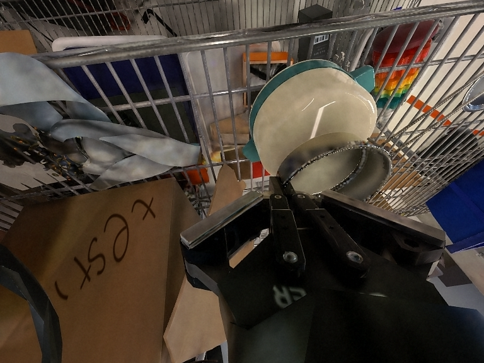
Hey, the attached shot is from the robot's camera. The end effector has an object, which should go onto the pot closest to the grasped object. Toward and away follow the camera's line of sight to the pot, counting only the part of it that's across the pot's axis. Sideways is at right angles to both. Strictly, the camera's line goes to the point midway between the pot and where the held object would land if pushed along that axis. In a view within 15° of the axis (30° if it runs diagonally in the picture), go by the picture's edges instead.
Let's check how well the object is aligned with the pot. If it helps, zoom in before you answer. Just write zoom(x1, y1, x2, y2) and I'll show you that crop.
zoom(200, 40, 440, 280)
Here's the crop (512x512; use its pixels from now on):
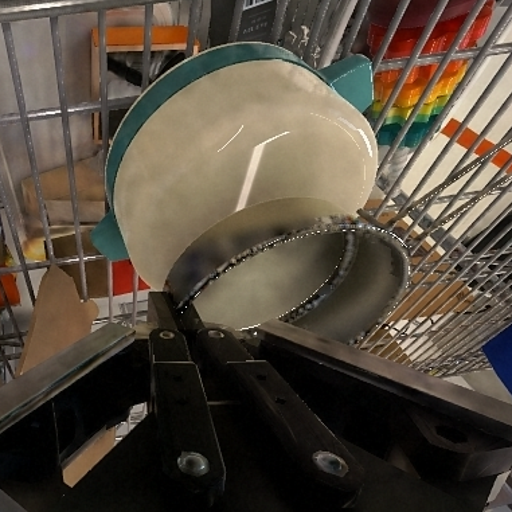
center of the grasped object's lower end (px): (253, 276)
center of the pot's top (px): (253, 235)
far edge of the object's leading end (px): (280, 318)
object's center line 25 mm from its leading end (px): (277, 316)
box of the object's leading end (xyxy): [162, 194, 350, 334]
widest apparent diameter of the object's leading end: 203 px
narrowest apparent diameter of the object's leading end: 117 px
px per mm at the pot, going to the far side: 1.3
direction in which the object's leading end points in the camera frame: [-0.13, -0.73, 0.67]
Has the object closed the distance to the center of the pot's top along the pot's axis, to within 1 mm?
no
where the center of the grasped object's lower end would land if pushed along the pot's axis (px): (236, 247)
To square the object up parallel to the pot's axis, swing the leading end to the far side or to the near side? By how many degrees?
near side, 5°
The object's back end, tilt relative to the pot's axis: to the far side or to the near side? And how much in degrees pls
near side, 5°
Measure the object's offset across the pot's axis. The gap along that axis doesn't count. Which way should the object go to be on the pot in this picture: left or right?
right
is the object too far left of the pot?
yes
